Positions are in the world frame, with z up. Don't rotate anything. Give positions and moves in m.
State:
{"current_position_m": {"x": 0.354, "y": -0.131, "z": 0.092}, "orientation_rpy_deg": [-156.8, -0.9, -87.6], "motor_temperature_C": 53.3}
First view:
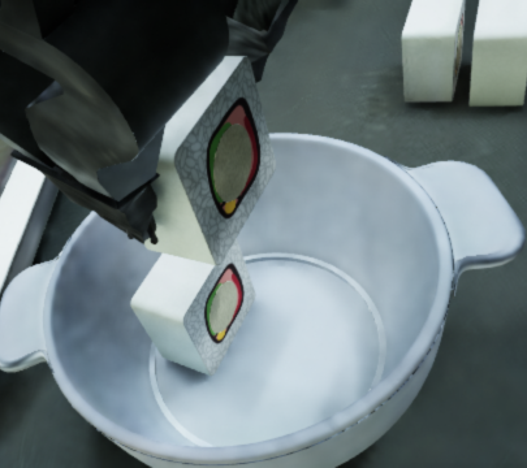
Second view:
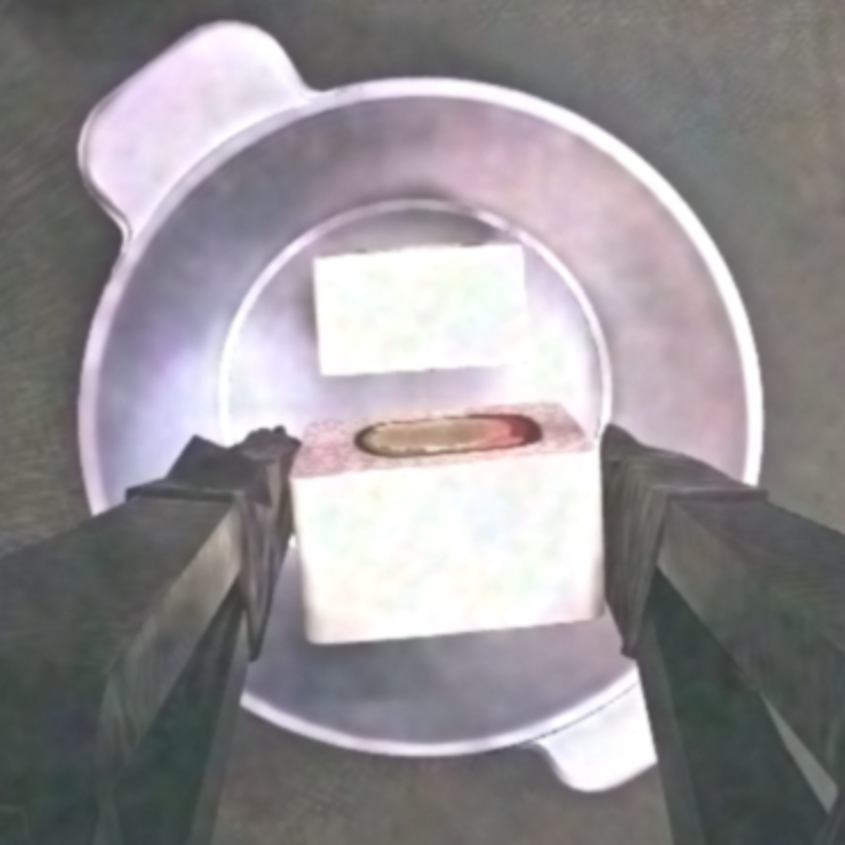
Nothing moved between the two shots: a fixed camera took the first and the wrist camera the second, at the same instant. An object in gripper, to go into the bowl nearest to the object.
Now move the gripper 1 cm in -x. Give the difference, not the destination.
{"x": -0.010, "y": 0.000, "z": 0.000}
